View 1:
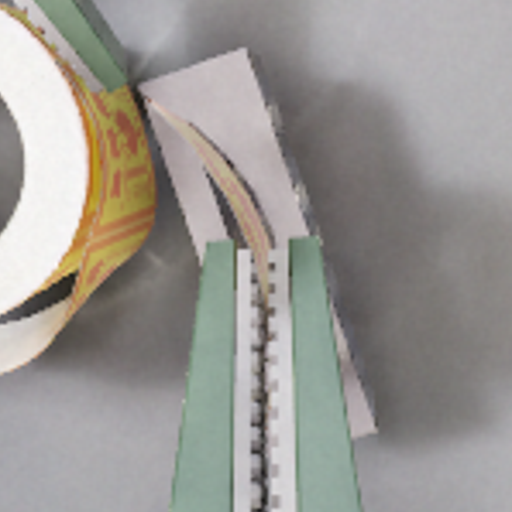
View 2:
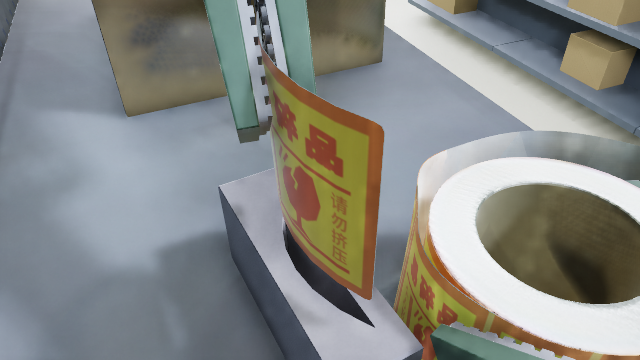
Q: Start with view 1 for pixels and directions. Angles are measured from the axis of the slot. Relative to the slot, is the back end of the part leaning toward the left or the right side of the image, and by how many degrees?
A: Toward the right side, 2 degrees
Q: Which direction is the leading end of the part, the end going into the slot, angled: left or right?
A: left
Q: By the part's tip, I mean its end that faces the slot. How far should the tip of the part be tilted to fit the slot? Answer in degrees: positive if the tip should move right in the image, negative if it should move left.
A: +2°
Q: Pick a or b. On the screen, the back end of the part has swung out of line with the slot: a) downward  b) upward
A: b
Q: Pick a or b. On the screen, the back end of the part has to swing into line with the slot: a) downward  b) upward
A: a
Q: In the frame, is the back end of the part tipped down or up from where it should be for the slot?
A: up
